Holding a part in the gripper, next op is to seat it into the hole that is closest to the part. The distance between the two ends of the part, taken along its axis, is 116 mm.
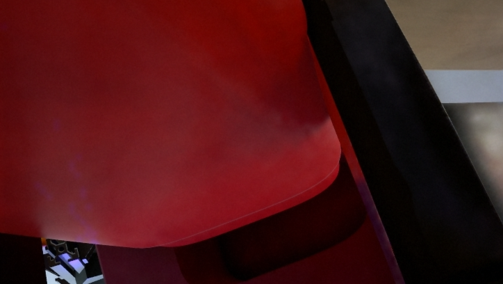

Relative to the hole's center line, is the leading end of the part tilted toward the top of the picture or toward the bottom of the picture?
down

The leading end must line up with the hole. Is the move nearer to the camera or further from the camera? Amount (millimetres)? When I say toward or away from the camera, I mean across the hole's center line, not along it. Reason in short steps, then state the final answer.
Leading end at [234, 176], hole at [263, 217]
Gap along the axis ≈ 10.3 mm
Pushed straight in, it lands at [250, 181]
Its miss has a component of 20.8 px further from the camera
Scale that way ≈ 4.52 px/mm
Offset = 20.8 / 4.52 = 4.6 mm
So: 4.6 mm nearer

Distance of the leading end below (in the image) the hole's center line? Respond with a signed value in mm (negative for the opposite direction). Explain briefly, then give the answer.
Leading end at [234, 176], hole at [263, 217]
Gap along the axis ≈ 10.3 mm
Pushed straight in, it lands at [250, 181]
Its miss has a component of 31.6 px toward the top of the picture
Scale that way ≈ 4.79 px/mm
Offset = 31.6 / 4.79 = 6.6 mm
So: -6.6

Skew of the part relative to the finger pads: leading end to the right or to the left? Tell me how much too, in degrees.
1° left

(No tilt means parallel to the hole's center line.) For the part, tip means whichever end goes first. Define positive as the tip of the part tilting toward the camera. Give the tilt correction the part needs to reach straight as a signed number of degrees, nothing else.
6

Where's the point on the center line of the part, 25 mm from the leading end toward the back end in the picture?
[199, 150]

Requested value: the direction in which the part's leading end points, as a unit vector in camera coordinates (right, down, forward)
[0.16, 0.23, 0.96]

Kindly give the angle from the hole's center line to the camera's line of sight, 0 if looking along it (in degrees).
17

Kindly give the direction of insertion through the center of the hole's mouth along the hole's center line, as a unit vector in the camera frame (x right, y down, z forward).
[0.28, 0.19, 0.94]

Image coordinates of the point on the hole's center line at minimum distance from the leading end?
[248, 215]
